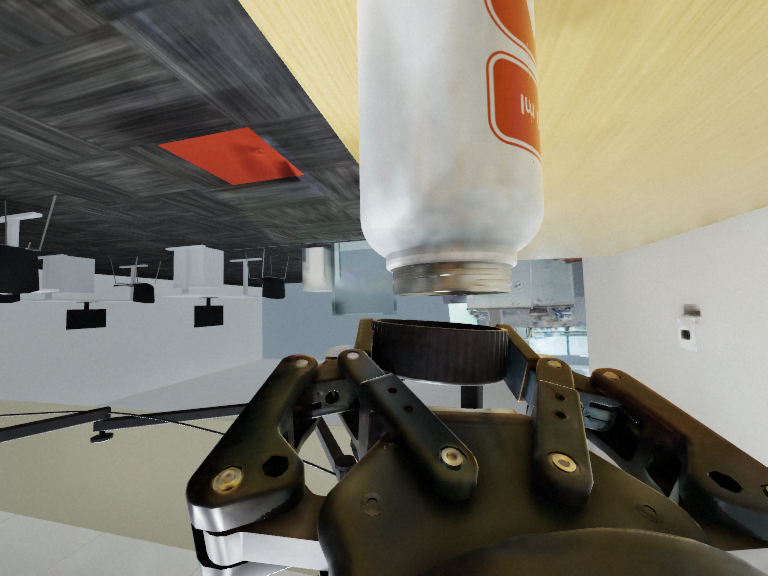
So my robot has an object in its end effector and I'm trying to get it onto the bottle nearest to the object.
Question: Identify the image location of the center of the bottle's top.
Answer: [450, 294]
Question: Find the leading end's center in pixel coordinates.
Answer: [437, 323]
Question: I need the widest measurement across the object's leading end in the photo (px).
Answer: 138
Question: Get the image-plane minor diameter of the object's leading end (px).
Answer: 7
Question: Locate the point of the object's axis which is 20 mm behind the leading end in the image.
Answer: [435, 363]
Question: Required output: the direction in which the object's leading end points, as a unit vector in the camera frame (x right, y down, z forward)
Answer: [0.07, -1.00, 0.05]
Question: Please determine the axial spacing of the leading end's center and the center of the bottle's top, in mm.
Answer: 15.1
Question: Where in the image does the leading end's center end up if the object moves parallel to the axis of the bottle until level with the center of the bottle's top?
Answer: [436, 294]
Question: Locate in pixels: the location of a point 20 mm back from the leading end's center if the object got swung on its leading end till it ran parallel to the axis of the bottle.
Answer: [438, 363]
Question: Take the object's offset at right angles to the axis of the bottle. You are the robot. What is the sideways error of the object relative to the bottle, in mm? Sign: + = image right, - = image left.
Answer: -6.8 mm
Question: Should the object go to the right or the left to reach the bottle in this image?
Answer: The right
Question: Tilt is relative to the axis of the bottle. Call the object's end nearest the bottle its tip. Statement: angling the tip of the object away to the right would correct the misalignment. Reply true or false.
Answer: false
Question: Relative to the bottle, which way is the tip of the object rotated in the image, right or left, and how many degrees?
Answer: Right, 4 degrees
